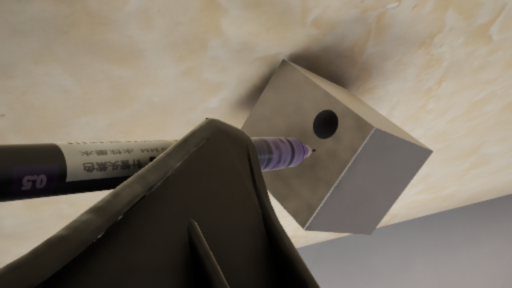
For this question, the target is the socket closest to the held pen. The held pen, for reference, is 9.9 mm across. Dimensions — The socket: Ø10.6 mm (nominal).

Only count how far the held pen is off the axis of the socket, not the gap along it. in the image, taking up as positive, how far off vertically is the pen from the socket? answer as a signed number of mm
-10 mm
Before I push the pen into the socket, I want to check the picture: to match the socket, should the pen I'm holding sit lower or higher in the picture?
higher
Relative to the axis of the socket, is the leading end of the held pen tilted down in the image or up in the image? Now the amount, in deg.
up, 9°
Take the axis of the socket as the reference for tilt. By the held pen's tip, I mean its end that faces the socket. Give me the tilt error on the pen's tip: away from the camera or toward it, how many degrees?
Away from the camera, 9°
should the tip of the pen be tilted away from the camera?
no
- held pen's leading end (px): (315, 150)
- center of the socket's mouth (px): (325, 124)
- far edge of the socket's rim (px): (313, 120)
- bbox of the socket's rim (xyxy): [312, 109, 338, 139]
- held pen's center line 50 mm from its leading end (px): (222, 157)
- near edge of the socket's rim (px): (337, 127)
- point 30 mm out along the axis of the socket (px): (270, 104)
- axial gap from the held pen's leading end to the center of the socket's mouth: 2 mm
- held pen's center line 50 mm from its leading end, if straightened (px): (209, 120)
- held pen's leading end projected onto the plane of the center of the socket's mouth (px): (319, 151)
